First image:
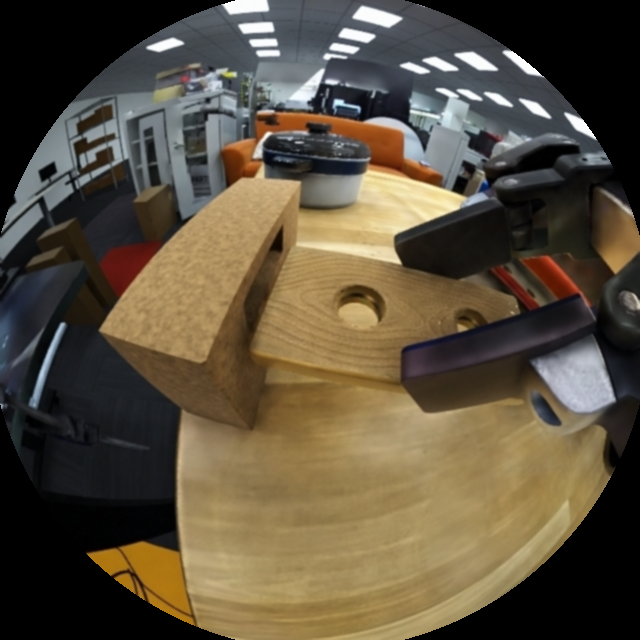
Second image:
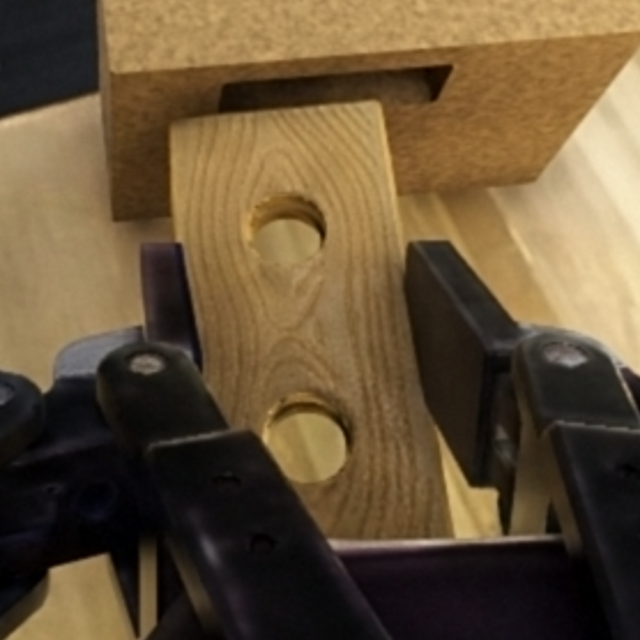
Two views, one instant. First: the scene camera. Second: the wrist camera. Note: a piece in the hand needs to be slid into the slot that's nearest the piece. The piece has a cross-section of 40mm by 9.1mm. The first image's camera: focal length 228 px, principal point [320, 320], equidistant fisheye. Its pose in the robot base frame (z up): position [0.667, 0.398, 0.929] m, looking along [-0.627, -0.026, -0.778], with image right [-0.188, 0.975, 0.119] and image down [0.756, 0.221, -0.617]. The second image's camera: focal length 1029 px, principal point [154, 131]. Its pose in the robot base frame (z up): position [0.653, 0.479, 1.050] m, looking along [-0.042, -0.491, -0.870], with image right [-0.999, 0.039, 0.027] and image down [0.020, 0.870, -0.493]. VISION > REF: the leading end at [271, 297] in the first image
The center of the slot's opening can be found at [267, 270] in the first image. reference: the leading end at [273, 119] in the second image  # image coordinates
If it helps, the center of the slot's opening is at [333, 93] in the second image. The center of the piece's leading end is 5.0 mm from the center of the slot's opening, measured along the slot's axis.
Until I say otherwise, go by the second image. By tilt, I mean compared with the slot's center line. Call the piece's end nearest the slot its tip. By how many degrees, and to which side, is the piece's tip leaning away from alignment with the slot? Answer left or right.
4.3 degrees, right

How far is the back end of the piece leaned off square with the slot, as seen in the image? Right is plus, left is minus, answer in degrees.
-4.3°

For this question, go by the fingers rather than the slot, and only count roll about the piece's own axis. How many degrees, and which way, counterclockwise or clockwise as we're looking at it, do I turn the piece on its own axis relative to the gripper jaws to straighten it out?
8.7 degrees clockwise

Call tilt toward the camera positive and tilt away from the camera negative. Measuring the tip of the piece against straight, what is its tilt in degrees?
-5.8°

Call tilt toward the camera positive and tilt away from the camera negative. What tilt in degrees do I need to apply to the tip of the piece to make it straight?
+5.8°

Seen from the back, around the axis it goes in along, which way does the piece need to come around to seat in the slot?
Clockwise

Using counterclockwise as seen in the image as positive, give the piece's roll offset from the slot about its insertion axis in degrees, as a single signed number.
8.9

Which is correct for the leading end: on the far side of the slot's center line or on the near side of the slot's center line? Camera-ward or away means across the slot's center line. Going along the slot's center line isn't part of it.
Near side

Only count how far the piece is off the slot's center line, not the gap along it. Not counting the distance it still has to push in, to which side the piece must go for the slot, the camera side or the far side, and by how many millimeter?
To the far side, 3.8 mm.

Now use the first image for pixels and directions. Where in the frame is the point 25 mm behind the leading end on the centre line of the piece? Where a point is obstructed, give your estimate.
[354, 313]

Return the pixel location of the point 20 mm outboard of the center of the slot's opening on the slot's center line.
[325, 279]

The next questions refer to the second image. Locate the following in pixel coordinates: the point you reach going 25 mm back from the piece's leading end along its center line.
[285, 234]

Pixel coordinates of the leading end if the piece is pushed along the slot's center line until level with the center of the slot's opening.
[269, 97]

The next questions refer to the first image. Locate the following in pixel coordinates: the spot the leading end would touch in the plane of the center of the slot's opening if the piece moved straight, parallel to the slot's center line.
[256, 295]
